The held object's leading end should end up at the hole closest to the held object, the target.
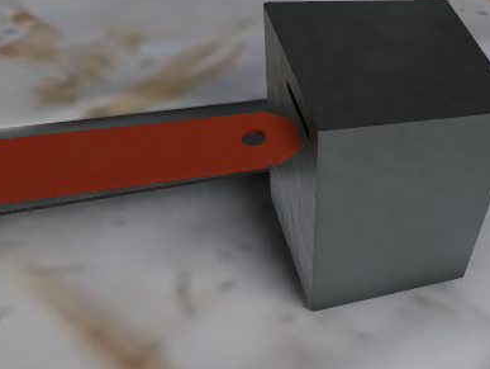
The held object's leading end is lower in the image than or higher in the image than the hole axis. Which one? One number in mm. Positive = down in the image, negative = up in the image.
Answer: 4
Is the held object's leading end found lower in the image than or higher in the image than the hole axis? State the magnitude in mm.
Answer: 4 mm lower
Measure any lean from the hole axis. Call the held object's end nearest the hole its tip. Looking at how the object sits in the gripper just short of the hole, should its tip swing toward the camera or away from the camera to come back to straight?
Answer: Its tip should swing 5° away from the camera.
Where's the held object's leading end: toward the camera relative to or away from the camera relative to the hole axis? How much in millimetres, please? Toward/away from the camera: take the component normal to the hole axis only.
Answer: 4 mm toward
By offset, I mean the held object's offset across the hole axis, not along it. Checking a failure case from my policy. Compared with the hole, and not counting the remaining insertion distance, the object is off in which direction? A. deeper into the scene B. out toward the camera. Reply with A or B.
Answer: B
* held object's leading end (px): (296, 134)
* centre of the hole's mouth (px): (297, 109)
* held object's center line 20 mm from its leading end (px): (167, 149)
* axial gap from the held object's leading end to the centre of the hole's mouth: 2 mm
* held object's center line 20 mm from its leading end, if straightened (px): (166, 147)
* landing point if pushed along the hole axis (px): (306, 133)
